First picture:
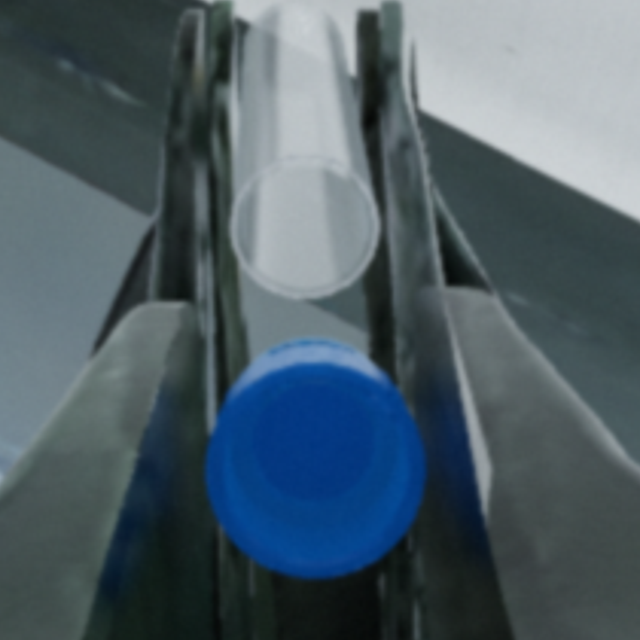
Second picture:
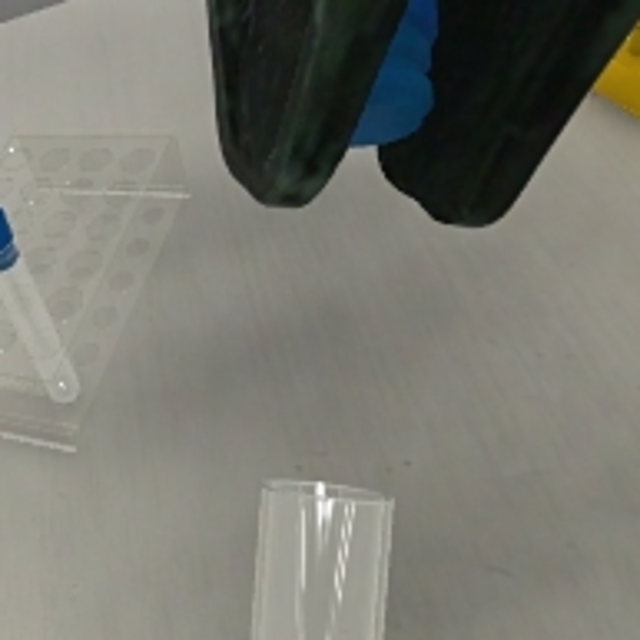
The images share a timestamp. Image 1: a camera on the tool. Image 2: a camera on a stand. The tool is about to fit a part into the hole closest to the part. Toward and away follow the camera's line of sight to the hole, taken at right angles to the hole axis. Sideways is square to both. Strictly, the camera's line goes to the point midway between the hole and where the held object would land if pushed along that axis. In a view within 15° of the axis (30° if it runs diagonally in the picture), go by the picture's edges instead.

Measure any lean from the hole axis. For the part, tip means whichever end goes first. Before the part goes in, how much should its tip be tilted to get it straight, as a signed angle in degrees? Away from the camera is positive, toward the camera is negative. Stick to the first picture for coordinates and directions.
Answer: -10°
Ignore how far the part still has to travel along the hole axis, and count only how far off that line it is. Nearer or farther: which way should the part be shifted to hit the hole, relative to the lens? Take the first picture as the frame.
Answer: Nearer
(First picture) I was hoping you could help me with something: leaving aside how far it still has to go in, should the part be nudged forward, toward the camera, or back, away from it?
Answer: forward
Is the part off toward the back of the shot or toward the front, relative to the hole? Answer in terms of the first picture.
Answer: Toward the back
